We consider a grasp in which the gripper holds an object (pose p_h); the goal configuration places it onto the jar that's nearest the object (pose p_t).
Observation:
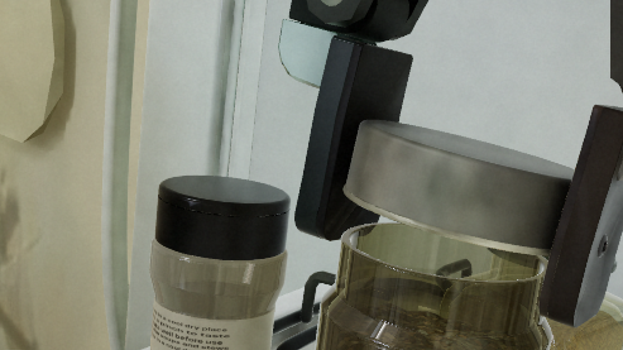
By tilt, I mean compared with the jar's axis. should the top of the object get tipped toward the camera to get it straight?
yes

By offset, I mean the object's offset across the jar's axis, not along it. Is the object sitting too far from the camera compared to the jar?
Yes

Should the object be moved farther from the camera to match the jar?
No

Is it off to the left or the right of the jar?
right

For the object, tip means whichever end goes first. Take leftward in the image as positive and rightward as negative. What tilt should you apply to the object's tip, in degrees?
-5°
